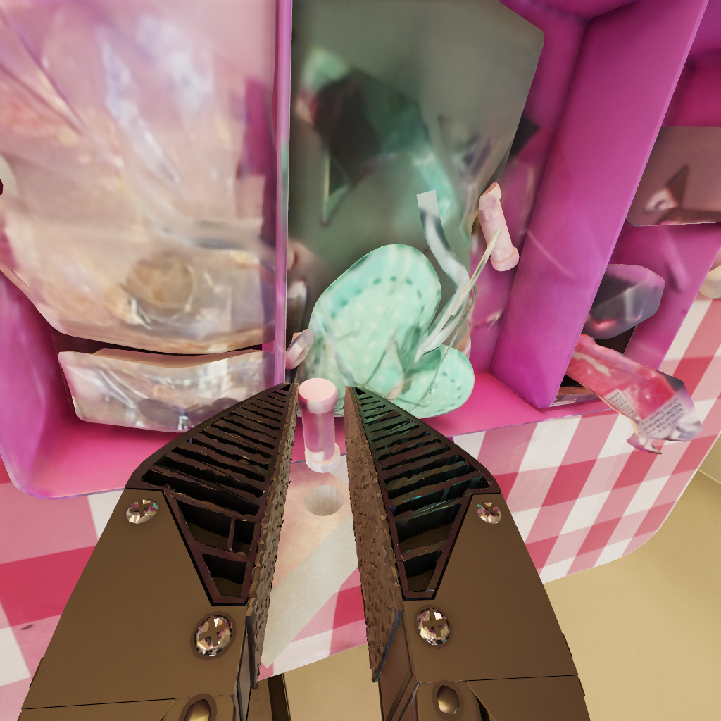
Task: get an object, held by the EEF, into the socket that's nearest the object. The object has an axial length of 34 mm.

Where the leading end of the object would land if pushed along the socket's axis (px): x=324, y=499
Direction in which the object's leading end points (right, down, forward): [-0.05, 0.82, 0.57]
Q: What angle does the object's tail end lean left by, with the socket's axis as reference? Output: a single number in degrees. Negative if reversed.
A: -1.0
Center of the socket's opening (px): x=323, y=499
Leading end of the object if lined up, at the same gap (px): x=322, y=460
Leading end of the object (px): x=322, y=460
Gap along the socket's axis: 19.5 mm
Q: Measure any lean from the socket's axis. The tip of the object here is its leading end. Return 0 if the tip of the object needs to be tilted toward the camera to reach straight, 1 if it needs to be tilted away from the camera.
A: 0
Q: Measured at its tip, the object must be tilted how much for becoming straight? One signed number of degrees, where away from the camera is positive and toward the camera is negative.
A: -7.6°
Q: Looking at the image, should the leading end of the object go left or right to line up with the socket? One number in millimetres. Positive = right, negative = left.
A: -0.1
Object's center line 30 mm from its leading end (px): x=322, y=396
